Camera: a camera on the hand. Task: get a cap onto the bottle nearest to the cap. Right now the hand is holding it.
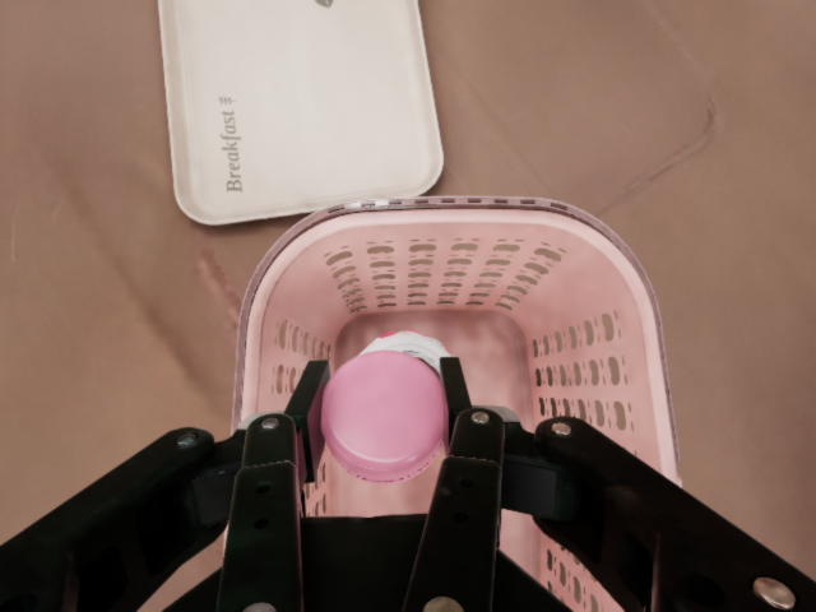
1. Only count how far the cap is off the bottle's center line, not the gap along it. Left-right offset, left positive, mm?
6.9 mm
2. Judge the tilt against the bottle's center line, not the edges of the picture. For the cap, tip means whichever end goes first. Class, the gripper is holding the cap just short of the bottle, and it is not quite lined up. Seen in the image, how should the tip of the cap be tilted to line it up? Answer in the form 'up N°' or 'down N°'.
up 25°
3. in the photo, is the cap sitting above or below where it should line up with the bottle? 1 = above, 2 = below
2
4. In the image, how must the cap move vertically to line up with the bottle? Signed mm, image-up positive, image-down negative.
+7.7 mm
